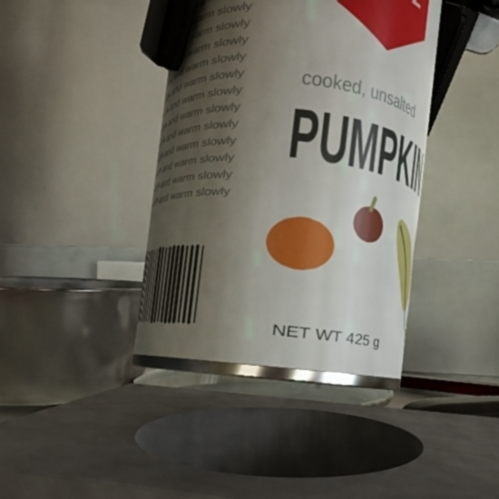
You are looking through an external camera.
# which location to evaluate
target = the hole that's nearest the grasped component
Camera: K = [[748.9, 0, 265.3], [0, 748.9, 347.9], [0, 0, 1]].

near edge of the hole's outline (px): [279, 477]
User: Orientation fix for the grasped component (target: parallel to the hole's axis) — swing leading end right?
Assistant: yes
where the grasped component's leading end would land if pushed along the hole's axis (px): [263, 433]
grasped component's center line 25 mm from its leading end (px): [275, 290]
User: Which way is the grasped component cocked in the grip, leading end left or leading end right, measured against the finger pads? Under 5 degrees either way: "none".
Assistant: none
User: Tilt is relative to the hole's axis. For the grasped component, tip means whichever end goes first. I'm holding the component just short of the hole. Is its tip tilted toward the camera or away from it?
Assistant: Toward the camera.
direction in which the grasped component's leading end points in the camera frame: [-0.11, 0.99, -0.03]
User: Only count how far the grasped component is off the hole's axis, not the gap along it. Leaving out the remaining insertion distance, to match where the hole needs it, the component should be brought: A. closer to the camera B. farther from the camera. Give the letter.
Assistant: A
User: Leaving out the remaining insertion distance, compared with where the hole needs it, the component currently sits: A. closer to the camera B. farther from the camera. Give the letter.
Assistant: B
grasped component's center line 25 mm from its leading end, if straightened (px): [269, 289]
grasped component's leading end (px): [265, 380]
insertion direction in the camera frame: [-0.04, 0.99, 0.12]
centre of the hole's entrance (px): [279, 435]
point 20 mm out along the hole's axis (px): [282, 363]
